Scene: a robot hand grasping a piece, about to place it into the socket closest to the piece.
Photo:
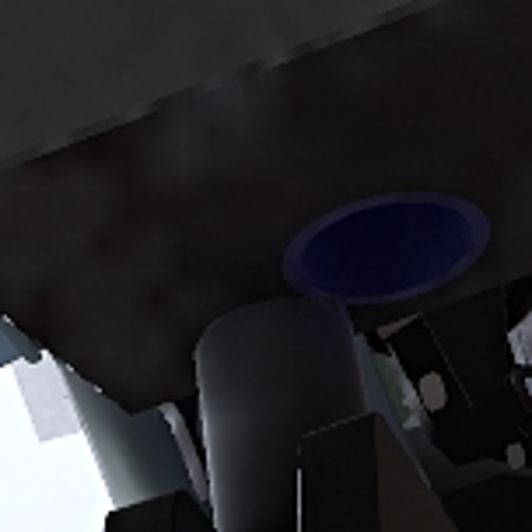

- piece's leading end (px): (273, 323)
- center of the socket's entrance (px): (386, 250)
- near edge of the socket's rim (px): (380, 205)
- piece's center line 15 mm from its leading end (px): (297, 475)
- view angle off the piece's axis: 62°
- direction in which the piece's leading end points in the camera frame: [-0.18, -0.78, 0.60]
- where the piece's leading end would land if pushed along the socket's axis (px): (267, 291)
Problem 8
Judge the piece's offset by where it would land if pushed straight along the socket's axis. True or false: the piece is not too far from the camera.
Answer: False
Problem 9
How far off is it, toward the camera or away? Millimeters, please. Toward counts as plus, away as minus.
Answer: -3 mm
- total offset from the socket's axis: 12 mm
